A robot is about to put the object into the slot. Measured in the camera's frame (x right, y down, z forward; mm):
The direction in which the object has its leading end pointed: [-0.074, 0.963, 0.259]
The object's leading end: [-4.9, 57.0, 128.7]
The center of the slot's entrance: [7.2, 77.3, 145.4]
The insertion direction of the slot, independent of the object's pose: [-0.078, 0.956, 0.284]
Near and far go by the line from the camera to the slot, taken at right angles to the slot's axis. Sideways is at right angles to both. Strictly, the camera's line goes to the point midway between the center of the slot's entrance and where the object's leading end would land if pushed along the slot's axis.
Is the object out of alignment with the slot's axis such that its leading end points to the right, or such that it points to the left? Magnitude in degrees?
0°

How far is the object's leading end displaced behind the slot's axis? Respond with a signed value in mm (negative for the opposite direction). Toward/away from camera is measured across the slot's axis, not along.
-11.3

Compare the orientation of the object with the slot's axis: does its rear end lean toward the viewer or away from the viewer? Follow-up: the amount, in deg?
away, 1°

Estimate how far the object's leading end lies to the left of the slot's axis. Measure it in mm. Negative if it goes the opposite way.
13.1
